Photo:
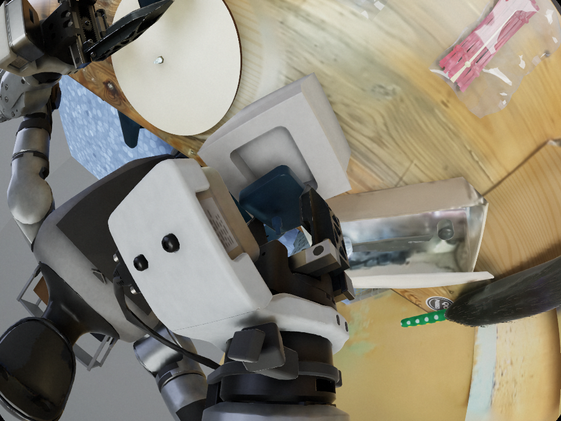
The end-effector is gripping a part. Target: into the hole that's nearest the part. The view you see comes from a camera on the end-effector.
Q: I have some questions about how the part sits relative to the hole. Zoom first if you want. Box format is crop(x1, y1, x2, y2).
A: crop(190, 100, 370, 280)
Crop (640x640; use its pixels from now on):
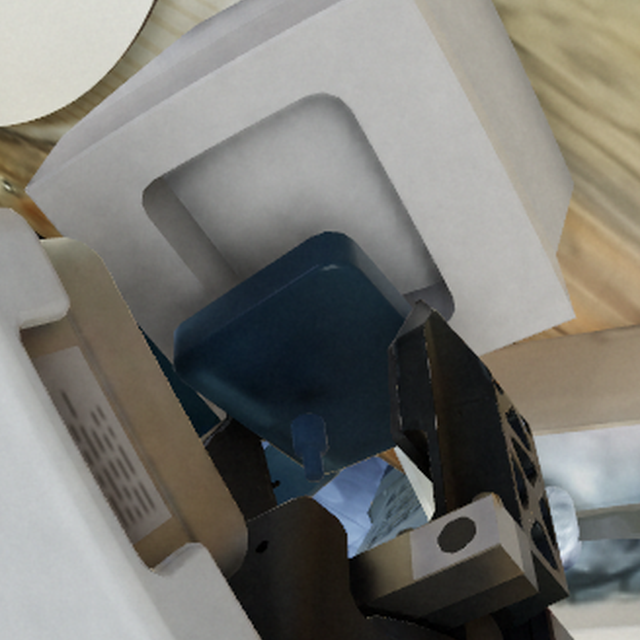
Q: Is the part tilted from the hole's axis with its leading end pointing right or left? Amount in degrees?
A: 10 deg left
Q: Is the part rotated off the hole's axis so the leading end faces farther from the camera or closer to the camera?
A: Closer
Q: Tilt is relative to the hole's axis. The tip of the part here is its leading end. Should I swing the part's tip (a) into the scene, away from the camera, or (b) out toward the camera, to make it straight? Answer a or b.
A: a
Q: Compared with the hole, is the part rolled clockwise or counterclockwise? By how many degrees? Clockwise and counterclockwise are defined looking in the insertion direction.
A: 6 deg counterclockwise
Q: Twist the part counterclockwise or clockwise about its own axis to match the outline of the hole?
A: Clockwise
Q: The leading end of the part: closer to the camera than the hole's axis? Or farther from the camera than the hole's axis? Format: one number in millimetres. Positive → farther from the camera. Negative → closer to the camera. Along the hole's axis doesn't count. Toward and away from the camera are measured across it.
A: 19.0
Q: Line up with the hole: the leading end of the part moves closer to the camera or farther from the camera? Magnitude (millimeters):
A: 19.0 mm closer
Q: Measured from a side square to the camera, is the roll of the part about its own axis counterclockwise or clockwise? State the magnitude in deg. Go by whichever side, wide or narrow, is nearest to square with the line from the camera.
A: 29 deg counterclockwise
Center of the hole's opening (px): (306, 253)
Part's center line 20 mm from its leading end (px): (340, 421)
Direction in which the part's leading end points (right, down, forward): [-0.11, -0.75, 0.66]
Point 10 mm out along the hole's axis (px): (303, 278)
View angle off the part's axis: 46 deg
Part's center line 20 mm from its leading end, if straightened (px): (324, 413)
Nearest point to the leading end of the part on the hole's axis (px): (303, 281)
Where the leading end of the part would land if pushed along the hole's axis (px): (330, 323)
